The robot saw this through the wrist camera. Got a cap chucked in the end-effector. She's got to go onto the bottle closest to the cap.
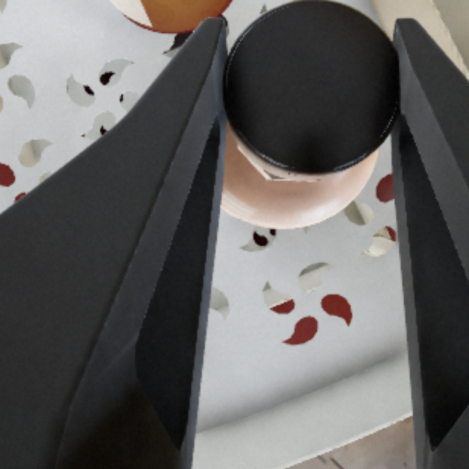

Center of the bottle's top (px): (298, 123)
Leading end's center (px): (305, 103)
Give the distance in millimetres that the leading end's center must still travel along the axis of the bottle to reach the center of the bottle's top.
Unclear when looking along the axis: roughly 0 to 14 mm. A side view would help.
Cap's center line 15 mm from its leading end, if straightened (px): (316, 93)
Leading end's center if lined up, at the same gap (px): (302, 120)
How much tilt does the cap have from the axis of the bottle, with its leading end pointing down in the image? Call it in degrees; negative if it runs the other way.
2
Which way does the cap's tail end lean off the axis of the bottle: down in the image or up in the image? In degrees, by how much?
Up, 2°
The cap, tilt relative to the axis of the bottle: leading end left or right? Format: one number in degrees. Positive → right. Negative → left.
6
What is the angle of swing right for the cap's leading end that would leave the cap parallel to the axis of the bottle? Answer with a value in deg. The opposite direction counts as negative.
-6
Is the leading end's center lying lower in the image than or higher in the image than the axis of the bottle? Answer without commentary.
Higher
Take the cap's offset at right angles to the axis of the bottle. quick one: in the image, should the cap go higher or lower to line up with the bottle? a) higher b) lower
b
